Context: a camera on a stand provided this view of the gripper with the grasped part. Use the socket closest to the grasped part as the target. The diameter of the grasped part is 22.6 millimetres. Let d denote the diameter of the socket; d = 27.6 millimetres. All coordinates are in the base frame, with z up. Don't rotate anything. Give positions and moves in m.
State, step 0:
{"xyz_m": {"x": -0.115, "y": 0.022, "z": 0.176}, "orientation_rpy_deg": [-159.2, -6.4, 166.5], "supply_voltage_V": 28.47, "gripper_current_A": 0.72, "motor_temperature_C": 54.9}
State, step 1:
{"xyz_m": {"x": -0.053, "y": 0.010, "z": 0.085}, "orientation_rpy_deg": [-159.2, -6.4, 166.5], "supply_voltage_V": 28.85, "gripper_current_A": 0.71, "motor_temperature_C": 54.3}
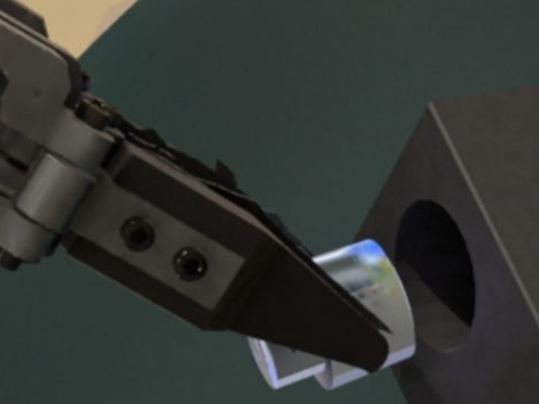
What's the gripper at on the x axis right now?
-0.053 m

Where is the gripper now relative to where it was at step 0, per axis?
{"x": 0.062, "y": -0.012, "z": -0.091}
